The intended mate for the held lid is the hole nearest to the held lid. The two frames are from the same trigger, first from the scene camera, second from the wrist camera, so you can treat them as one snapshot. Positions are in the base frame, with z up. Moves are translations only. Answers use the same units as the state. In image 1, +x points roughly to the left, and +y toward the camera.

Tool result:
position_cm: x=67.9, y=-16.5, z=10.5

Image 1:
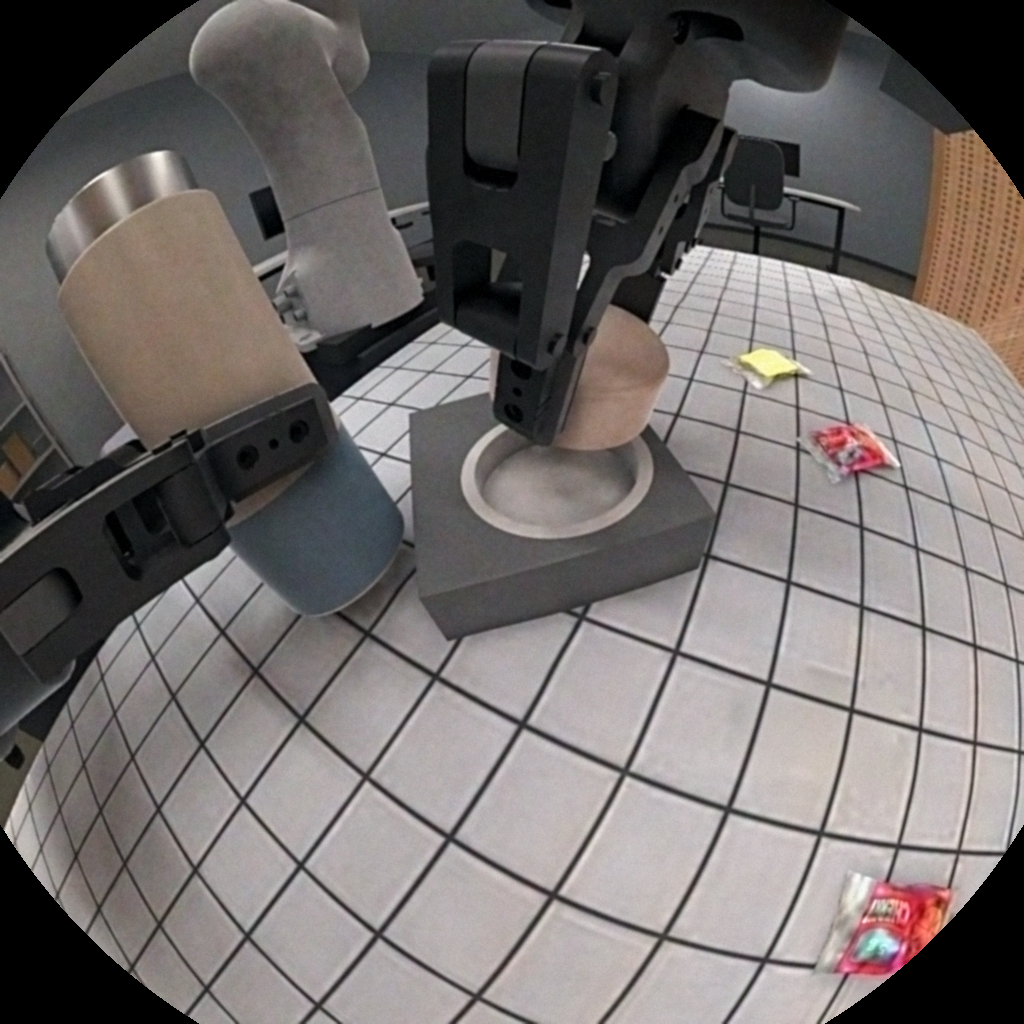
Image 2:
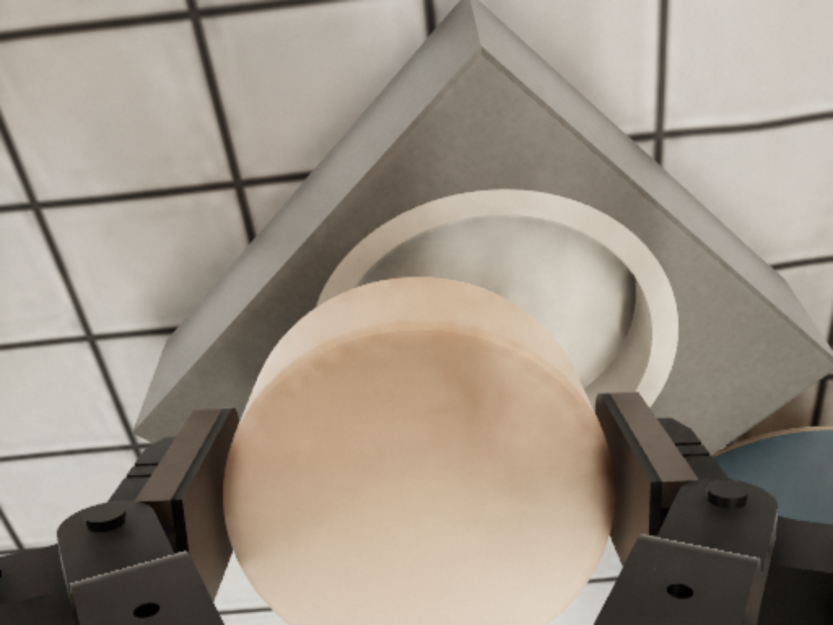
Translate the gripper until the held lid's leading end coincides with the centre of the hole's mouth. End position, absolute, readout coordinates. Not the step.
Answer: x=68.9, y=-15.2, z=8.0
